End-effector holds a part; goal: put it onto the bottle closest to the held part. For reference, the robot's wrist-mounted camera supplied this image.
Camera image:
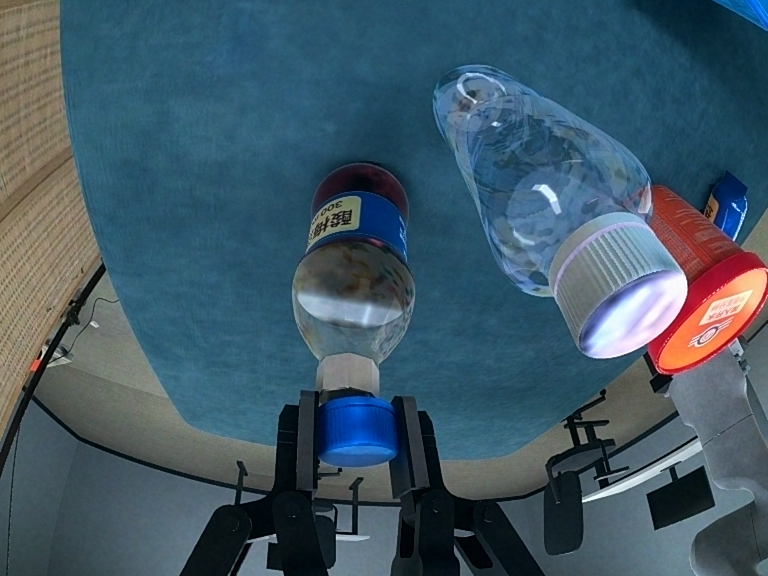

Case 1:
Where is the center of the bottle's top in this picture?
(346, 401)

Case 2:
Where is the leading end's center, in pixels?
(354, 414)

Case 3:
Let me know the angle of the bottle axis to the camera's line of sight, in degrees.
64

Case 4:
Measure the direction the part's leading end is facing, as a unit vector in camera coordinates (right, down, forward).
[-0.10, -0.70, 0.71]

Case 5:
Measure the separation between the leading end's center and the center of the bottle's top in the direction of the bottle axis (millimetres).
4.1

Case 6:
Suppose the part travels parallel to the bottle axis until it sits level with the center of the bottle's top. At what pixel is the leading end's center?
(355, 404)

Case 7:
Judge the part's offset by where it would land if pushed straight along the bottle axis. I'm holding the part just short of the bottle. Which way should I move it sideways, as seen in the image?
Left.

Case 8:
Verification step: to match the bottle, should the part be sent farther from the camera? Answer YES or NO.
NO

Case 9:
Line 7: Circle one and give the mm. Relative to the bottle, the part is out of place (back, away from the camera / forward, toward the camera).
Back, away from the camera, 2.2 mm

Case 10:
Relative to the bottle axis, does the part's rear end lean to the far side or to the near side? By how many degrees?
1 degree to the near side

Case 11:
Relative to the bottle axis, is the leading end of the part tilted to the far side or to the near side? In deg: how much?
1 degree to the far side

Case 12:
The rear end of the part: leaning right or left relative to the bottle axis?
Right

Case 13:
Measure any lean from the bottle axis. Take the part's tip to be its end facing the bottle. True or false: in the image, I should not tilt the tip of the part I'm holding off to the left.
True
